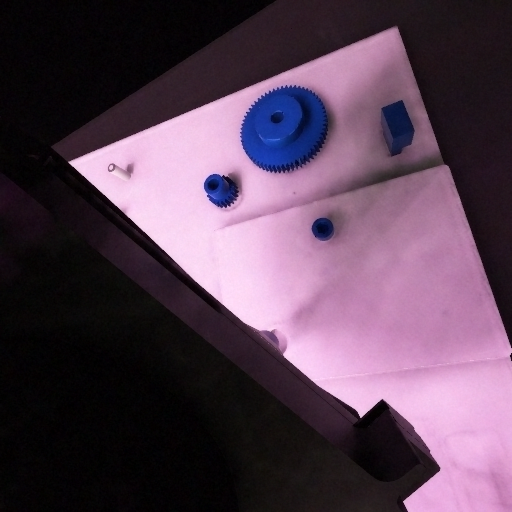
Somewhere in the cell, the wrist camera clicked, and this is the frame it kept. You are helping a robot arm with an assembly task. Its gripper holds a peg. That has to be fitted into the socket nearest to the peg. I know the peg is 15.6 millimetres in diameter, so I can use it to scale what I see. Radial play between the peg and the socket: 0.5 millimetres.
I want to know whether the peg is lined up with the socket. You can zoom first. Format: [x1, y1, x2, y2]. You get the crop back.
[220, 310, 320, 410]
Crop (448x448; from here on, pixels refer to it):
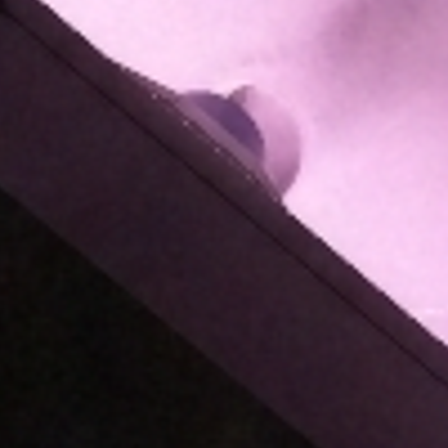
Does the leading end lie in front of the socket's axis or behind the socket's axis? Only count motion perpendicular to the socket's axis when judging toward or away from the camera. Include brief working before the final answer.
Leading end at (202, 155), socket at (241, 146)
Gap along the axis ≈ 27.4 mm
Pushed straight in, it lands at (262, 137)
Its miss has a component of 22.8 px toward the viewer
Scale that way ≈ 7.01 px/mm
Offset = 22.8 / 7.01 = 3.3 mm
Answer: In front
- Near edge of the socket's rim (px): (299, 129)
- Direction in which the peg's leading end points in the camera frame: [0.20, 0.00, 0.98]
